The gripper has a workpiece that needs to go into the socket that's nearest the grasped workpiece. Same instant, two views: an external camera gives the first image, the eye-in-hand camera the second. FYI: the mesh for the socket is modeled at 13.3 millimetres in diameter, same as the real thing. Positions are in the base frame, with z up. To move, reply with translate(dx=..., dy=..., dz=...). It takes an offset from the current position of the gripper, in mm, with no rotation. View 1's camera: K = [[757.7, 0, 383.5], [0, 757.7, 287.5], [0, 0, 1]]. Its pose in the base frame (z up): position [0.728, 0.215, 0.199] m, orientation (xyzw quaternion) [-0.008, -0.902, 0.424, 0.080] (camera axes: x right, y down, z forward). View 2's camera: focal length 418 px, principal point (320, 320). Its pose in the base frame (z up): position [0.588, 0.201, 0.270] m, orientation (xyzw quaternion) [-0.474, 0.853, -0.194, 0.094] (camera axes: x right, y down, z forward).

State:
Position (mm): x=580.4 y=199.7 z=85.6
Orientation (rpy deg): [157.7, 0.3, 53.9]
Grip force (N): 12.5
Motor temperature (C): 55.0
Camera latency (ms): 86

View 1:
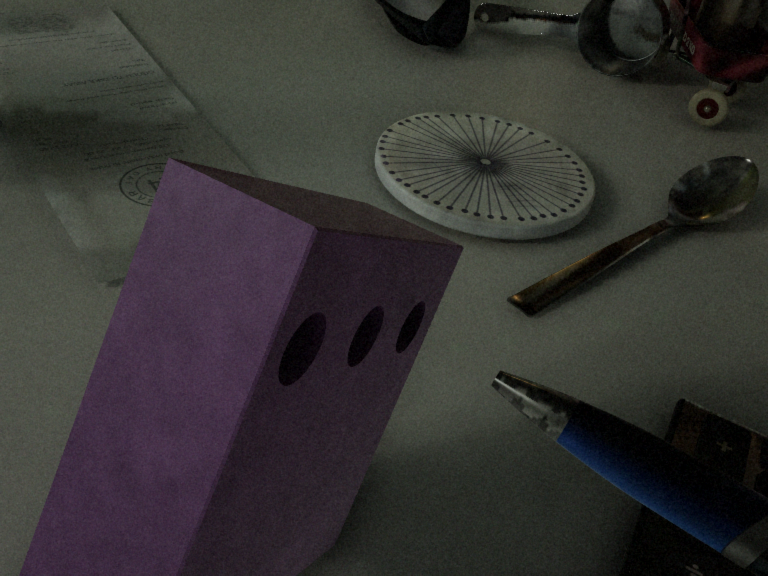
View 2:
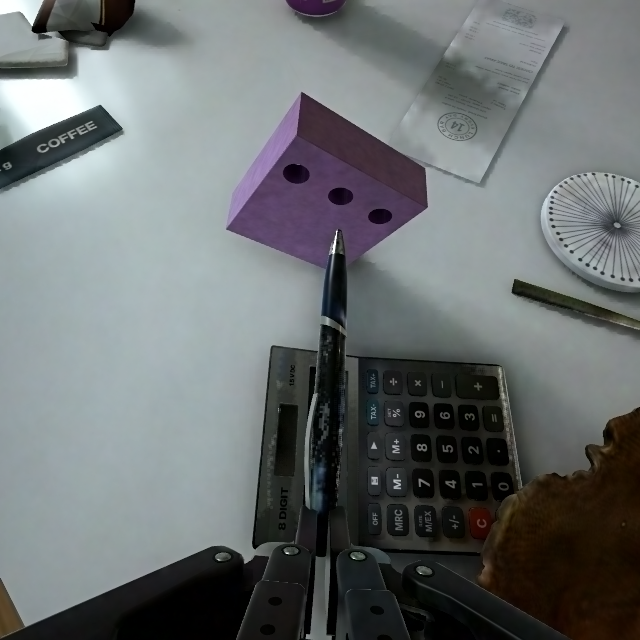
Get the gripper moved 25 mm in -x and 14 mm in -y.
translate(dx=-25.0, dy=-14.0, dz=0.0)

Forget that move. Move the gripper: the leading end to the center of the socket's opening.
translate(dx=21.8, dy=-16.0, dz=-6.2)
